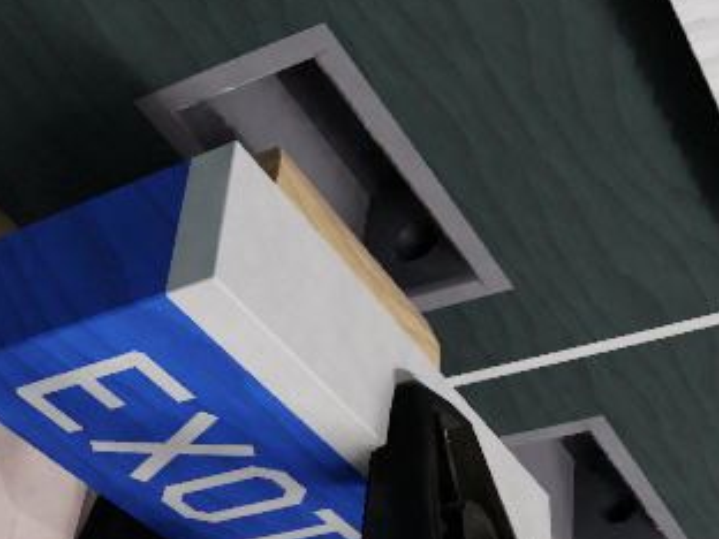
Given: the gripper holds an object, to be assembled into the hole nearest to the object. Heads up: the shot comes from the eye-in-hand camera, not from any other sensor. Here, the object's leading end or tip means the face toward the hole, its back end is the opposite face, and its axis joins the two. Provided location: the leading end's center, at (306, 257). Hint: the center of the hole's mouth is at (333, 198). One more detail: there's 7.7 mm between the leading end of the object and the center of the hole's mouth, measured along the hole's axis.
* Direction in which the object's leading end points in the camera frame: [0.03, -0.78, 0.62]

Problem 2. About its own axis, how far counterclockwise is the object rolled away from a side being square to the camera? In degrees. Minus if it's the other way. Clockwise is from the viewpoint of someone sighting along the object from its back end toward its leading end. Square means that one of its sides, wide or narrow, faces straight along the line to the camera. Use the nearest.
+35
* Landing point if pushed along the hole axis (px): (316, 212)
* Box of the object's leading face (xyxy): [166, 140, 432, 351]

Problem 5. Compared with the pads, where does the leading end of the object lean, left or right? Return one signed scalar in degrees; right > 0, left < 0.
0

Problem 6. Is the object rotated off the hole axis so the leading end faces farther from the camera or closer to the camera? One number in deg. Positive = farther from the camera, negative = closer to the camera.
0

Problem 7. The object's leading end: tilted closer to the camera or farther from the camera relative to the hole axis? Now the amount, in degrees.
0 deg
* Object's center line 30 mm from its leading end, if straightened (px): (265, 460)

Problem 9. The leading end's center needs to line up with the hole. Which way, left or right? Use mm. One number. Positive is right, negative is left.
+1.9

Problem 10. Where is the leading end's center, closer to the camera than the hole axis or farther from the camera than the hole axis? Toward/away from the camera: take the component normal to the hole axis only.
Farther

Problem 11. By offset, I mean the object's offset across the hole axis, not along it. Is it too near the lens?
No

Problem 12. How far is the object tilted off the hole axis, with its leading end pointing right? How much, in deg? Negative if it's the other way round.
-5
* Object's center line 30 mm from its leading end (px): (287, 464)
